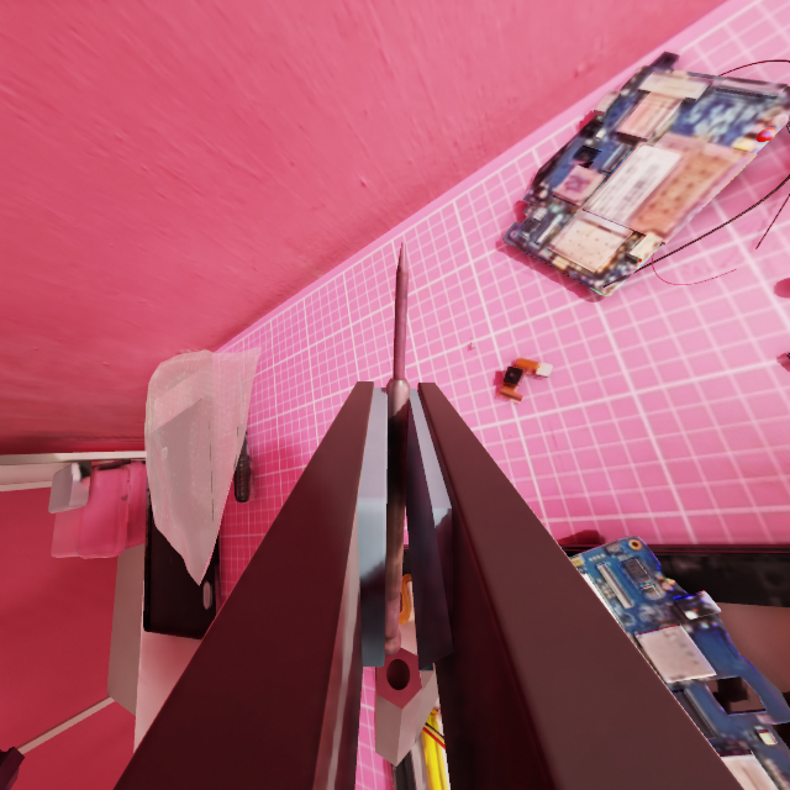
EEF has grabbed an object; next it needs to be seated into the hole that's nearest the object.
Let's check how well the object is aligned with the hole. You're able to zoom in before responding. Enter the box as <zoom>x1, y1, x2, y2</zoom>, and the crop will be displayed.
<zoom>260, 520, 510, 770</zoom>
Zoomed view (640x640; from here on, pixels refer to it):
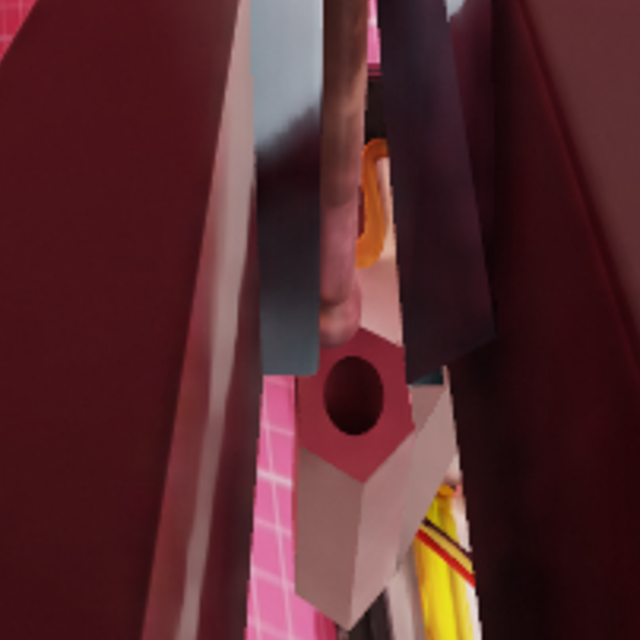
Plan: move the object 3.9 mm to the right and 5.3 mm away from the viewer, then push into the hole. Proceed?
Not yet. Swing the object's rear end 4 degrees toward the viewer, pivoting on its leading end. Then make that move, and guide it straight in.
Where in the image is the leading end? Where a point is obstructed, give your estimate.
(329, 314)
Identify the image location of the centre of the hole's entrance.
(353, 394)
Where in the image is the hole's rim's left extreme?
(323, 390)
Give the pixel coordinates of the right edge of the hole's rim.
(384, 398)
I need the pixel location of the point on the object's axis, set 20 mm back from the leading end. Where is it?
(333, 191)
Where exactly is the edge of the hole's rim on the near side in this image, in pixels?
(351, 435)
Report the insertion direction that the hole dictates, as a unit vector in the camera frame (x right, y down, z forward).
[-0.04, 0.93, 0.37]
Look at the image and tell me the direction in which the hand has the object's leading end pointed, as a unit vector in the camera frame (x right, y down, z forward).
[-0.03, 0.95, 0.30]
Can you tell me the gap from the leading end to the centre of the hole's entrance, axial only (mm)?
28.9
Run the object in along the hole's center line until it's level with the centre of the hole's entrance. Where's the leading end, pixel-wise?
(322, 441)
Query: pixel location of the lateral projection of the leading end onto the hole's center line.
(364, 268)
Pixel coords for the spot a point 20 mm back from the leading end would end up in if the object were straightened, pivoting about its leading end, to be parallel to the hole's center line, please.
(335, 205)
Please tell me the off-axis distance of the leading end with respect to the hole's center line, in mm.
6.5
